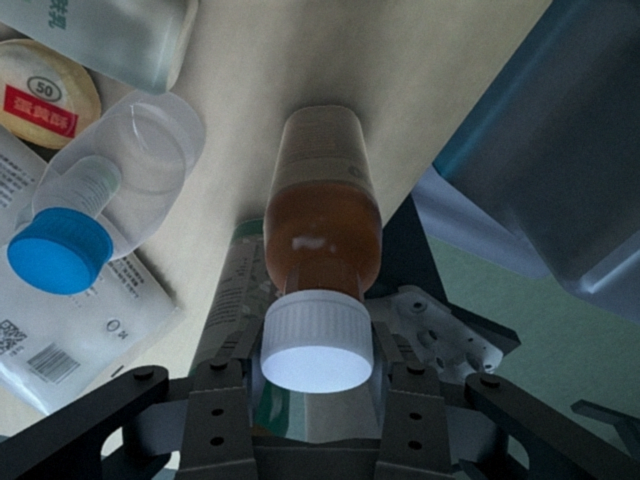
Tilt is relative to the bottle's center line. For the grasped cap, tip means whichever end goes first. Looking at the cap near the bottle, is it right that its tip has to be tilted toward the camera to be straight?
No
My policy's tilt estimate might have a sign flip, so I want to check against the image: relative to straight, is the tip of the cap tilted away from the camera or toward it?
The tip is tilted toward the camera.
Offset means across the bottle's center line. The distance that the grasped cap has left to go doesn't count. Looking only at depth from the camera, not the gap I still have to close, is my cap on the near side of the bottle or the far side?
It's on the near side.
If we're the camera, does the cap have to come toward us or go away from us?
away from us
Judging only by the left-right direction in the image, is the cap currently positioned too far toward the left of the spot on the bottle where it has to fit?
Yes
